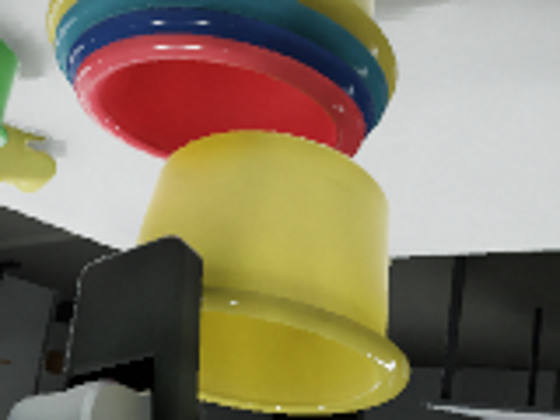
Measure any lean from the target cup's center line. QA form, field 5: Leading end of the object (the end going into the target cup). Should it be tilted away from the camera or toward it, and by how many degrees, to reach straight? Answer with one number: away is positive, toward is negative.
-14°
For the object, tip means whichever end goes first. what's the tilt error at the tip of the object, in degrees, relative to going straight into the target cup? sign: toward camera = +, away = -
-14°
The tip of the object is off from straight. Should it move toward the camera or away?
toward
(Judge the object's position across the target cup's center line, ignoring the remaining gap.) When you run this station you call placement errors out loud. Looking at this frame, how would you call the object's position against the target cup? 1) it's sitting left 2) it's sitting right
2
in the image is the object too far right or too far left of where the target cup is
too far right
